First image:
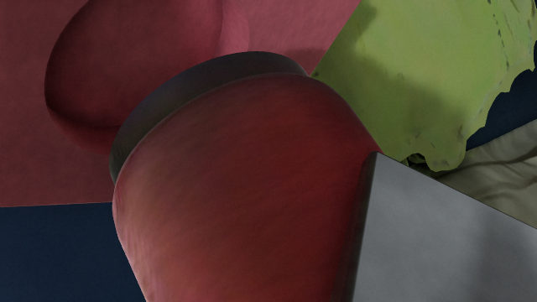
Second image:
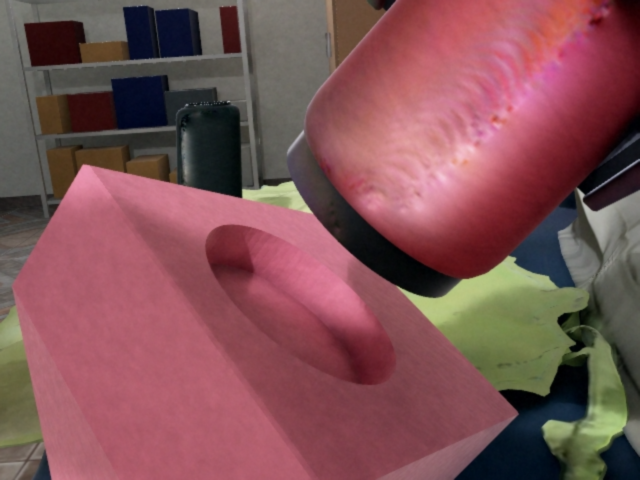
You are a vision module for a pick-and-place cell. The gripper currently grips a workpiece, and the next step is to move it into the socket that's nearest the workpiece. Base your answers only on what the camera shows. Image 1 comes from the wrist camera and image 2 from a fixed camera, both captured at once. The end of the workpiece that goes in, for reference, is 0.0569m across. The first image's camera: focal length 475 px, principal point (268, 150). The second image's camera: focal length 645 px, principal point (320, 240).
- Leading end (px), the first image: (218, 137)
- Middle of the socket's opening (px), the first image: (158, 72)
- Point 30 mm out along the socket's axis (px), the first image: (220, 145)
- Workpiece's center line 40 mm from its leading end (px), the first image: (302, 285)
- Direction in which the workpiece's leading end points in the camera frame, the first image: [-0.46, -0.73, 0.50]
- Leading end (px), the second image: (372, 215)
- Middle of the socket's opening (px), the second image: (304, 298)
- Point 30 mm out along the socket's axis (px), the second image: (376, 205)
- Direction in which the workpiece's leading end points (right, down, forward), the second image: [-0.61, 0.67, 0.43]
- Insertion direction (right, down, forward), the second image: [-0.58, 0.76, 0.30]
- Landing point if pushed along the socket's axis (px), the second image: (307, 297)
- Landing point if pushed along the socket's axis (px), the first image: (163, 73)

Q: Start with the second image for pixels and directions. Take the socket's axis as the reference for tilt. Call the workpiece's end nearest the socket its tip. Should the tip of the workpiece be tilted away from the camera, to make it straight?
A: No

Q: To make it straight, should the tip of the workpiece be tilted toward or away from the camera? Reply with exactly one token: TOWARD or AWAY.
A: TOWARD

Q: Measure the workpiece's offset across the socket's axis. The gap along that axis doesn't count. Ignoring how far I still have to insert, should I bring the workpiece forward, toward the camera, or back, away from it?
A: I should bring it forward.

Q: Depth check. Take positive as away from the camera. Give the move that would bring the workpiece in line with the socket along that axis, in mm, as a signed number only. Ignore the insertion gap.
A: -1.2

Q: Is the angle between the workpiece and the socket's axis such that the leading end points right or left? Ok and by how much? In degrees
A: Left, 5°

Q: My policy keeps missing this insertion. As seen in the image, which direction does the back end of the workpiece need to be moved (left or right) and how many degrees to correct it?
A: Left, 5 degrees

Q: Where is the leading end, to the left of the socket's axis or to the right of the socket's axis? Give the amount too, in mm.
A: Right, 0.5 mm

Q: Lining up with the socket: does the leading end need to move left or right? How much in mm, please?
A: Left, 0.5 mm

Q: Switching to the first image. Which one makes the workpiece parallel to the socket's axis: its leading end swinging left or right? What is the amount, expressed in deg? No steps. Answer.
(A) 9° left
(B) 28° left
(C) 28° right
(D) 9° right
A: A

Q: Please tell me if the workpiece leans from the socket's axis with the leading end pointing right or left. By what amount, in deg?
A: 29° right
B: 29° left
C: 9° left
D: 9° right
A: D
